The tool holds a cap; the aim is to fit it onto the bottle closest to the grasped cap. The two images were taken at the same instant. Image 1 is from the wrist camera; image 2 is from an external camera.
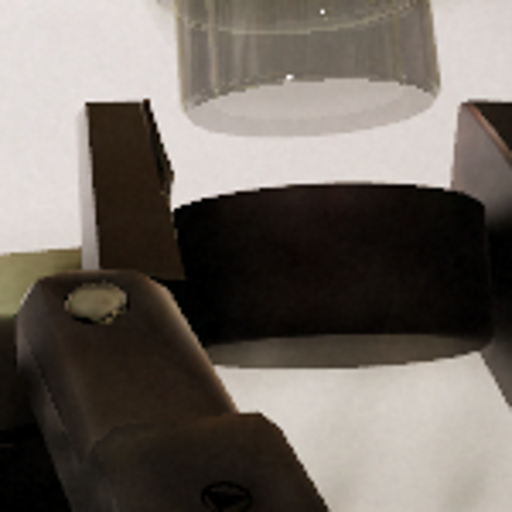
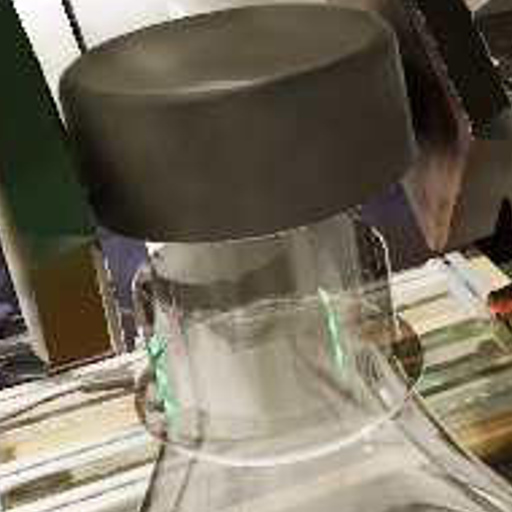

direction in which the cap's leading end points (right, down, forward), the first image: [-0.01, -0.93, 0.36]
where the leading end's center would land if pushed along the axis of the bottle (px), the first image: (313, 119)
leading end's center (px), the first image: (320, 215)
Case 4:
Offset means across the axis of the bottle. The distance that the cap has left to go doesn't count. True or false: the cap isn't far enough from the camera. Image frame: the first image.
False
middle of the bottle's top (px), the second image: (257, 254)
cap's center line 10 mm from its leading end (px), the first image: (328, 322)
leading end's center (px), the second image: (257, 175)
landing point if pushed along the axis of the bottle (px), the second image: (275, 262)
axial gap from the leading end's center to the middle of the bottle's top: 9.2 mm
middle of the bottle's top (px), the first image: (308, 112)
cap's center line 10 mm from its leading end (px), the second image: (234, 74)
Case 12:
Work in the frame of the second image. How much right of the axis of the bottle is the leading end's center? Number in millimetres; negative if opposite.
1.5
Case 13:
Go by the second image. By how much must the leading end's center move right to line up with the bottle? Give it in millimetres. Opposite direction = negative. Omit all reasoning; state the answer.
-1.5
